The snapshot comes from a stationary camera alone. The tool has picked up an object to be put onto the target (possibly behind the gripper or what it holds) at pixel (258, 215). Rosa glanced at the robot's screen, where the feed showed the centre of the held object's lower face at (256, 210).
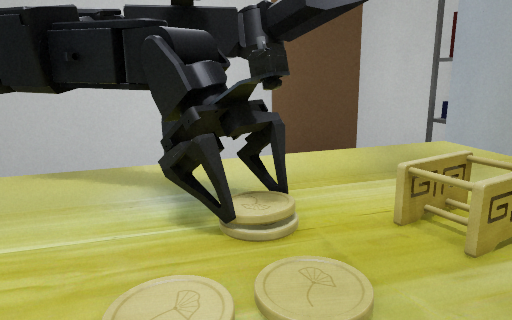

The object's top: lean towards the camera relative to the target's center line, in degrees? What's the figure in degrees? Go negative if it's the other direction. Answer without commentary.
-2

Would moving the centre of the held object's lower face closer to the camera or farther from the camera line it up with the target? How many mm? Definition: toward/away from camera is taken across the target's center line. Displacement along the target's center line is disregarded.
Hard to tell from this view: somewhere between 14 mm closer and 3 mm closer. I'd look again from closer, or from another side.

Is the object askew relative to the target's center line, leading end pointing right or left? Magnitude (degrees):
right, 2°

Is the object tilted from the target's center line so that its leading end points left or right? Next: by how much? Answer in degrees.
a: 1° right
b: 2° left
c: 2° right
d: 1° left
c

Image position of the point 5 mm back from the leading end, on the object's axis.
(256, 205)

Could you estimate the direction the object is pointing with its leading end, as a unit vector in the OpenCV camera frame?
[0.06, 0.98, 0.20]

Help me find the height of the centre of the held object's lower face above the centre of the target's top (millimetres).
3 mm

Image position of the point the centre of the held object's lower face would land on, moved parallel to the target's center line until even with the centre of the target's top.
(256, 213)
